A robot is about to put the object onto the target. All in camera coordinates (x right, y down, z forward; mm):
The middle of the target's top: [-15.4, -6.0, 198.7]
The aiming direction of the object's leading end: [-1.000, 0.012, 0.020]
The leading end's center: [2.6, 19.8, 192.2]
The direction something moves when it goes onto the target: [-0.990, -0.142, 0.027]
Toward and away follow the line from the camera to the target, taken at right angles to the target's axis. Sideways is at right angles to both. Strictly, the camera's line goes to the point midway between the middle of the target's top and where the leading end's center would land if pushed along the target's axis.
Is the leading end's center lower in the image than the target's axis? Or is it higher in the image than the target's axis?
lower

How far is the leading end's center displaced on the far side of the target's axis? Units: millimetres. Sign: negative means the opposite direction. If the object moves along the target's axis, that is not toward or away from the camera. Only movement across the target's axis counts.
-4.9

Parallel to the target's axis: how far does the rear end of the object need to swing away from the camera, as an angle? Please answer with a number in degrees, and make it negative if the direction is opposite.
0

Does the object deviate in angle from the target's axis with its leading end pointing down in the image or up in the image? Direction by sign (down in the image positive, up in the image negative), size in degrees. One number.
9
